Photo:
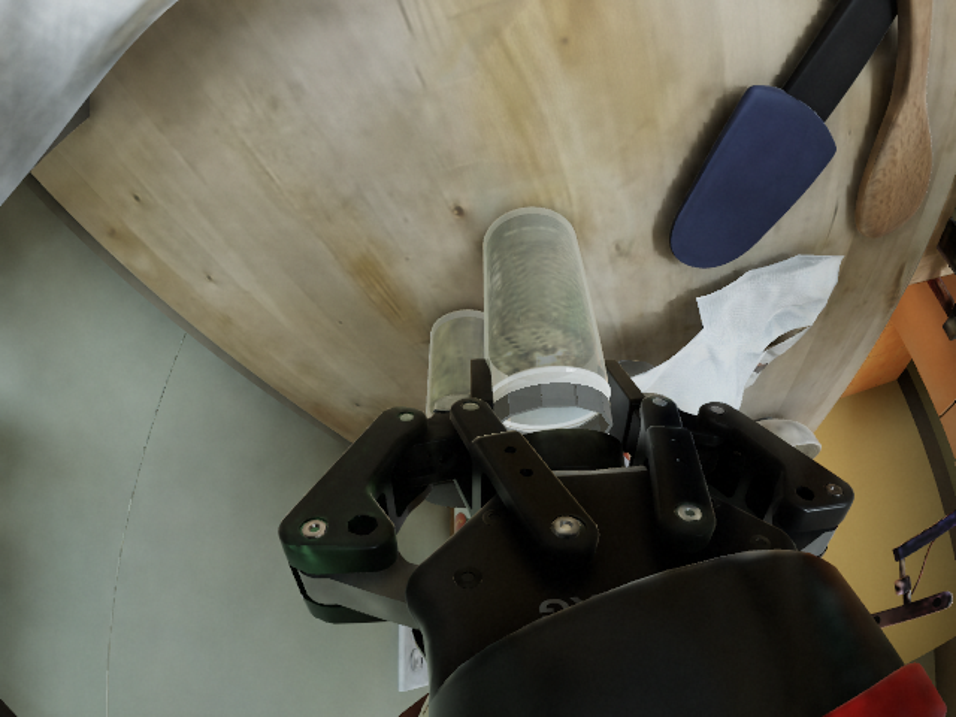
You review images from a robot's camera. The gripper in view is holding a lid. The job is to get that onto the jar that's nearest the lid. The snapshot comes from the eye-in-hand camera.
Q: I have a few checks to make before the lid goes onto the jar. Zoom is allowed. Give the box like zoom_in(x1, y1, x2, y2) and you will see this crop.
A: zoom_in(470, 350, 700, 580)
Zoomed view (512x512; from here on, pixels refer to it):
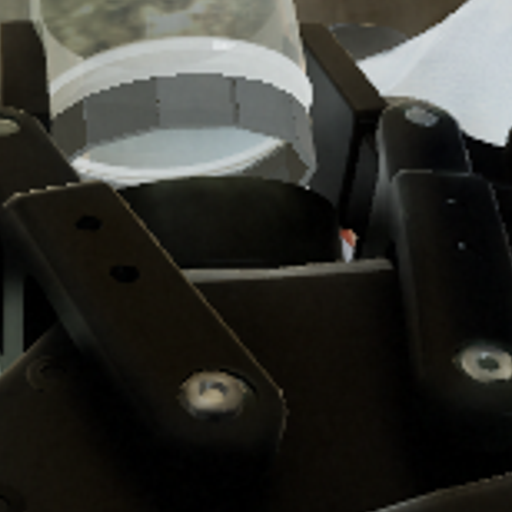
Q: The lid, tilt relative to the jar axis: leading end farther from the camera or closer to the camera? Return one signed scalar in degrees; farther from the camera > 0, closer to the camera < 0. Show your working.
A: Leading end at (183, 244)
10 mm back along its center line: (188, 302)
If it were straight, that would be at (188, 303)
The difference has a component of 0.4 px closer to the camera
At about 1.84 px/mm, that's 0.4 / 1.84 = 0.2 mm
Its rear end leans asin(0.2 / 10) = 1° that way, so its leading end points farther from the camera
Answer: 1
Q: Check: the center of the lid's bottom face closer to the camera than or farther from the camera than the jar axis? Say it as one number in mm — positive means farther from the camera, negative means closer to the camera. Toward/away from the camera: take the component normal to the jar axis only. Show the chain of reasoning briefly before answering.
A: Leading end at (183, 244), jar at (179, 188)
Gap along the axis ≈ 8.2 mm
Pushed straight on, it lands at (178, 197)
Its miss has a component of 9.0 px farther from the camera
Scale that way ≈ 2.45 px/mm
Offset = 9.0 / 2.45 = 3.7 mm
Answer: 3.7
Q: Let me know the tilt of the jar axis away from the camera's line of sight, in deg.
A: 66°
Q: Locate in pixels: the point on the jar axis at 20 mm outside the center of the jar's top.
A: (190, 307)
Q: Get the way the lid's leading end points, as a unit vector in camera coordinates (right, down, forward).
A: [-0.01, -0.81, 0.58]
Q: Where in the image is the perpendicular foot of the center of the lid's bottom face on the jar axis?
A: (183, 235)
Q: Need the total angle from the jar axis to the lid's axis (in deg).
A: 1°
